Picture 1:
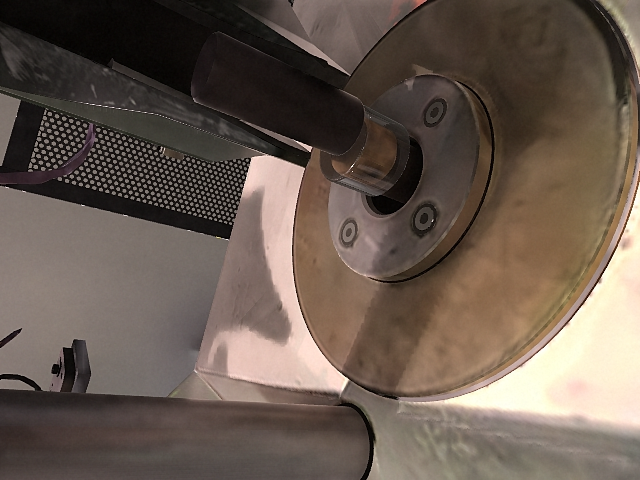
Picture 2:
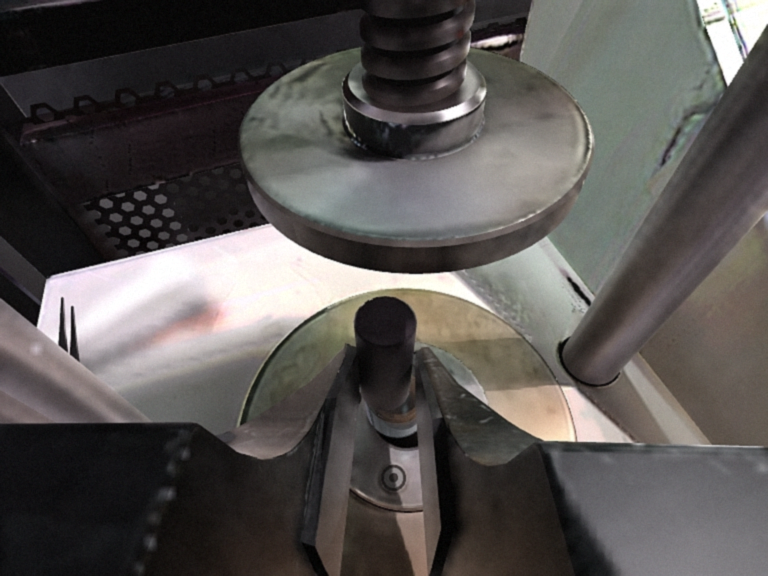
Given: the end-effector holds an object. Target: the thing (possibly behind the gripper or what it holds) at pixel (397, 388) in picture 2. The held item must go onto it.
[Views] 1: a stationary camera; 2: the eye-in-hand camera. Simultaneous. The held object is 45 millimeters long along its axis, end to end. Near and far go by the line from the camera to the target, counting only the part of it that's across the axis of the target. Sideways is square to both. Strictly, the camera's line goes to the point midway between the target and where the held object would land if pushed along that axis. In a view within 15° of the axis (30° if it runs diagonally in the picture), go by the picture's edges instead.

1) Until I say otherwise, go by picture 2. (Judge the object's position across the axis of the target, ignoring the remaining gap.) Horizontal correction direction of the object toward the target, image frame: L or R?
R
